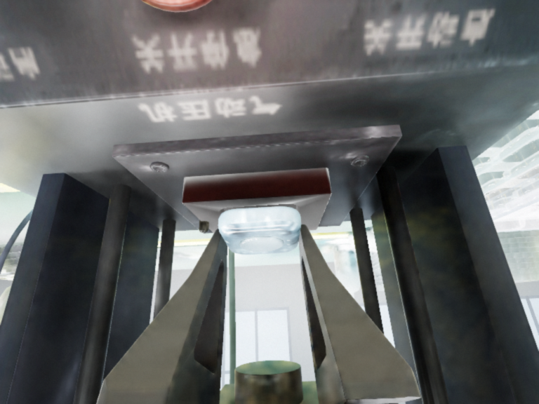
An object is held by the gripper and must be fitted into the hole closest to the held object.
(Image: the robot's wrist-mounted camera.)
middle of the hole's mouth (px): [261, 219]
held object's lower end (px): [261, 224]
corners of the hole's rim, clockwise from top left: [216, 208], [300, 203], [296, 227], [233, 231]
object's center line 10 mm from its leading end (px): [261, 243]
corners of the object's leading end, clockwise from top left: [215, 208], [300, 203], [296, 237], [232, 240]
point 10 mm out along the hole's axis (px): [262, 233]
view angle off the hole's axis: 73°
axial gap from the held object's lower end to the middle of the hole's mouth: 13.5 mm
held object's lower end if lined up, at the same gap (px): [262, 239]
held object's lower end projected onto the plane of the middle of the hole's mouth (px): [260, 200]
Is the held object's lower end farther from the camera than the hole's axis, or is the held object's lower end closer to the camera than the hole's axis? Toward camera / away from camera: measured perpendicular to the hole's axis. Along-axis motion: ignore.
closer
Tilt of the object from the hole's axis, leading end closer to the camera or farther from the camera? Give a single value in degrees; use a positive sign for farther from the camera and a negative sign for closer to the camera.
7
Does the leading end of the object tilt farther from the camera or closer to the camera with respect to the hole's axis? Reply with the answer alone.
farther
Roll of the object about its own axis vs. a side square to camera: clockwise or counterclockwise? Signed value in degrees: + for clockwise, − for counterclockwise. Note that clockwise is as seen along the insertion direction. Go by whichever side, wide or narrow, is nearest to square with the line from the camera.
-4
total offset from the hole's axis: 33.6 mm
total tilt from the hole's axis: 7°
